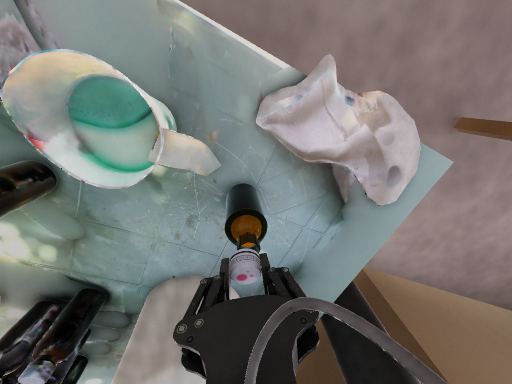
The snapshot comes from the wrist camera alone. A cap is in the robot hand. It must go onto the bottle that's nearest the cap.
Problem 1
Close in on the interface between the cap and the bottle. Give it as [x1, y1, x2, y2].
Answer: [210, 200, 310, 300]
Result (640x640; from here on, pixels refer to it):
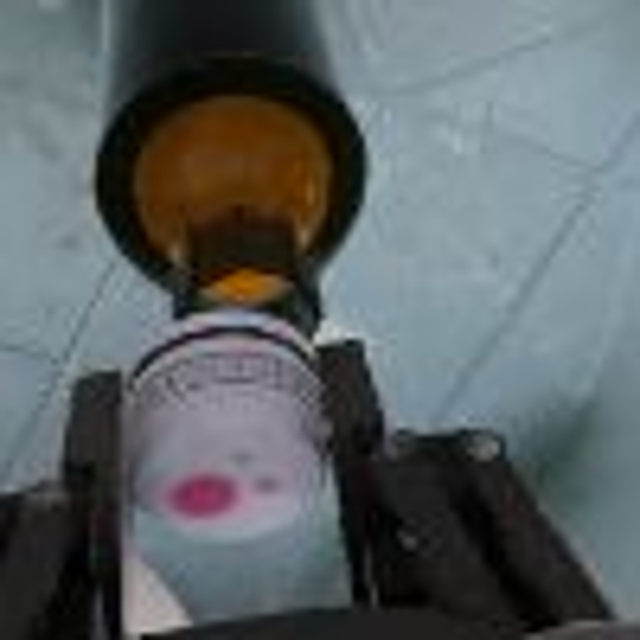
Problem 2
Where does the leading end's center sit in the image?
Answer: (222, 376)
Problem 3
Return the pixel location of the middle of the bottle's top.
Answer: (248, 322)
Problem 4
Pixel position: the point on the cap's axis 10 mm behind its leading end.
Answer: (226, 432)
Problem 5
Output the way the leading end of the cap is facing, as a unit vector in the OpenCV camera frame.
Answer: [-0.11, -0.54, 0.84]
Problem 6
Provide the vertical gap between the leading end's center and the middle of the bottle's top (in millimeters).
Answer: 7.0
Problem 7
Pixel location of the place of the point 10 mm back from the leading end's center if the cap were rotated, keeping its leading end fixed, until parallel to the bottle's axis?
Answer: (226, 427)
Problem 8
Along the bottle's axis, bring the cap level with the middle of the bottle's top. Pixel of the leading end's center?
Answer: (219, 344)
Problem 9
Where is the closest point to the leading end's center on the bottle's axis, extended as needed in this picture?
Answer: (251, 354)
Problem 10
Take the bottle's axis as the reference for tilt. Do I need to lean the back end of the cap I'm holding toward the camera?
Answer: Yes.
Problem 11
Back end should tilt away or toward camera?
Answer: toward
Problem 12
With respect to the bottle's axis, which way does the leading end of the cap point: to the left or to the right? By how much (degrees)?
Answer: 1° right
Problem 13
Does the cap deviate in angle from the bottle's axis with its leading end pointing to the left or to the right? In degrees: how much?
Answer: 1° right
